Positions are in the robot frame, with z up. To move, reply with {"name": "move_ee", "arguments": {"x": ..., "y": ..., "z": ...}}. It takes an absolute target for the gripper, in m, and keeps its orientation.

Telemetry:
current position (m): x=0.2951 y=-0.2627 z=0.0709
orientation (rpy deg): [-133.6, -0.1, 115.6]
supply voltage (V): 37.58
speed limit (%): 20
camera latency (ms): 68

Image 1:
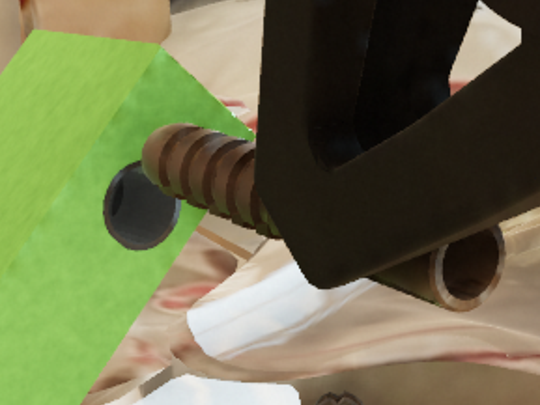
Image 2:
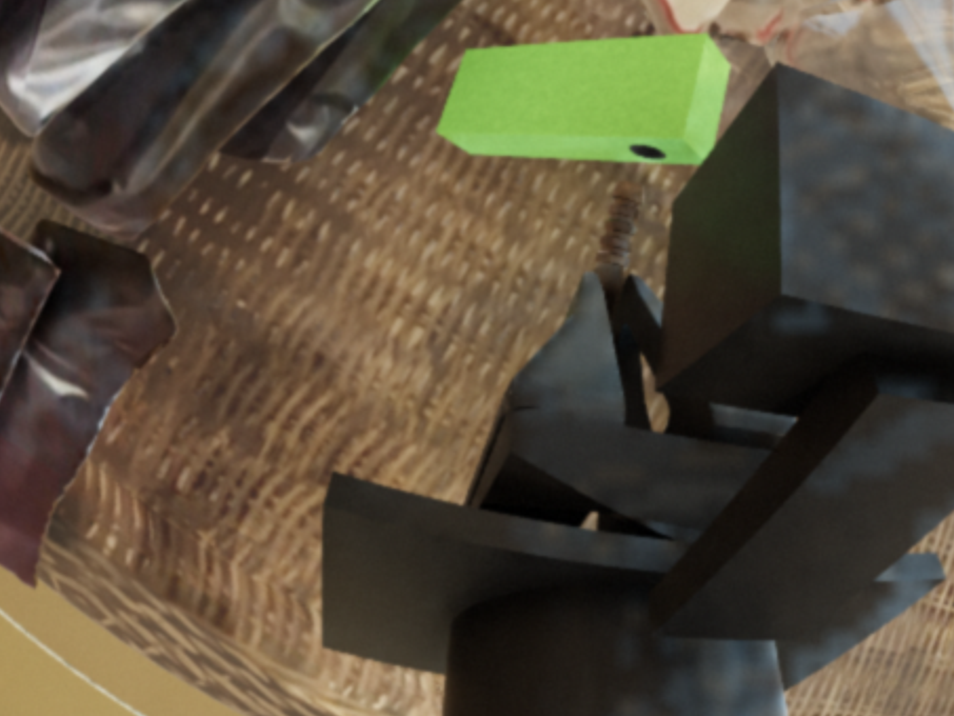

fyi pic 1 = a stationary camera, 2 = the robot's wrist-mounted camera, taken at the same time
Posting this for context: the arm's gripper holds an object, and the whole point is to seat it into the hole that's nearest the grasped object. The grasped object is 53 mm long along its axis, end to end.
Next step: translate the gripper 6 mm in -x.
{"name": "move_ee", "arguments": {"x": 0.2891, "y": -0.2627, "z": 0.0709}}
